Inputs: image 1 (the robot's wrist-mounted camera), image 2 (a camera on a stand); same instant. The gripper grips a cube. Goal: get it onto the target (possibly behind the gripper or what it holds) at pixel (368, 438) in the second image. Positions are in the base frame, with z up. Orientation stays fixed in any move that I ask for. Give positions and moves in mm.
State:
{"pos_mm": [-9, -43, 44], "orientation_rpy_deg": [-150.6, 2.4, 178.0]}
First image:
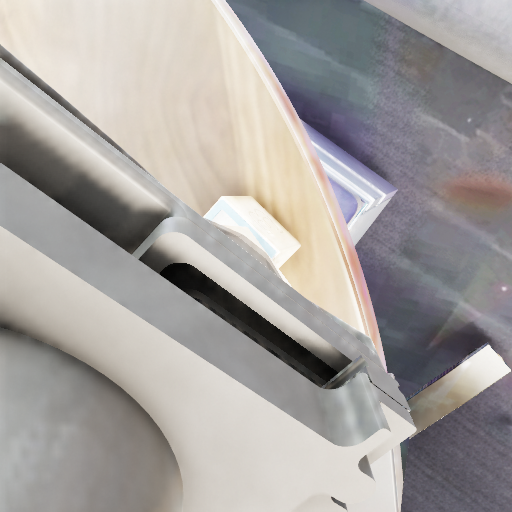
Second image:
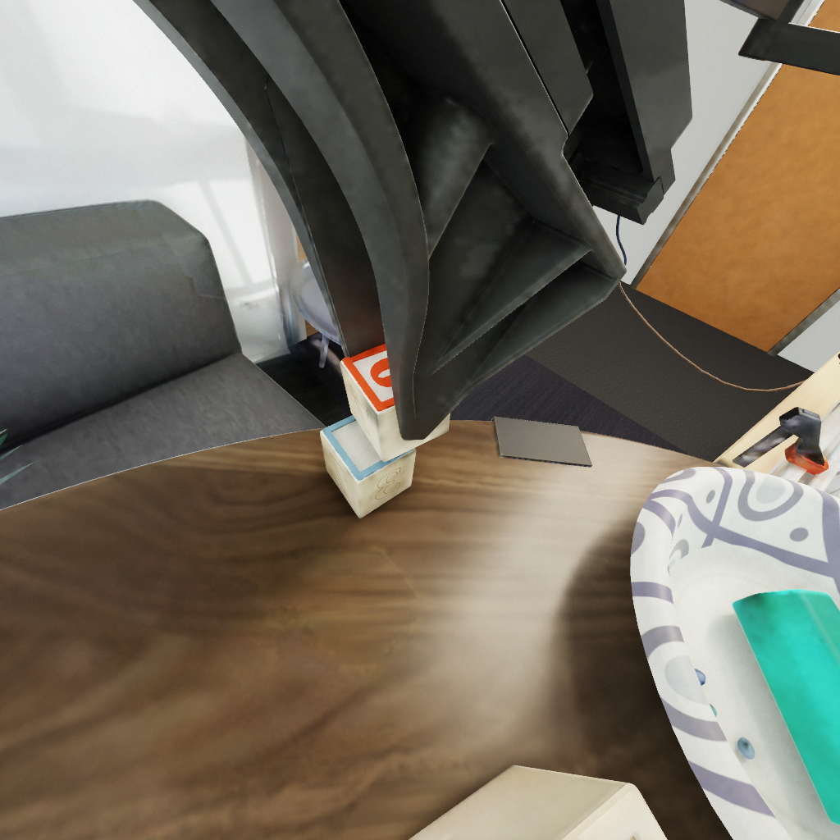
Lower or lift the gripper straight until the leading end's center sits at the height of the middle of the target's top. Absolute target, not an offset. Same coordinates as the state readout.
[-9, -43, 40]
